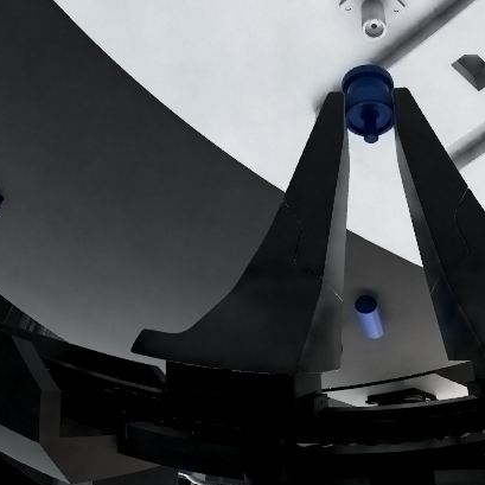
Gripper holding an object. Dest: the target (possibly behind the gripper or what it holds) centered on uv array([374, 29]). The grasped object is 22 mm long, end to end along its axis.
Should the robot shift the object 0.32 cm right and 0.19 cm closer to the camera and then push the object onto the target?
Yes. It's already straight, so go ahead.
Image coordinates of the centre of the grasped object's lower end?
(367, 84)
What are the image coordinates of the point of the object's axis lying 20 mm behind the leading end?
(370, 133)
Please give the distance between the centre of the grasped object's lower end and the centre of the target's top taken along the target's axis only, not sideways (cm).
2.75 cm
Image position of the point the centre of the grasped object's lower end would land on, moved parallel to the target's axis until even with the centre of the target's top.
(364, 34)
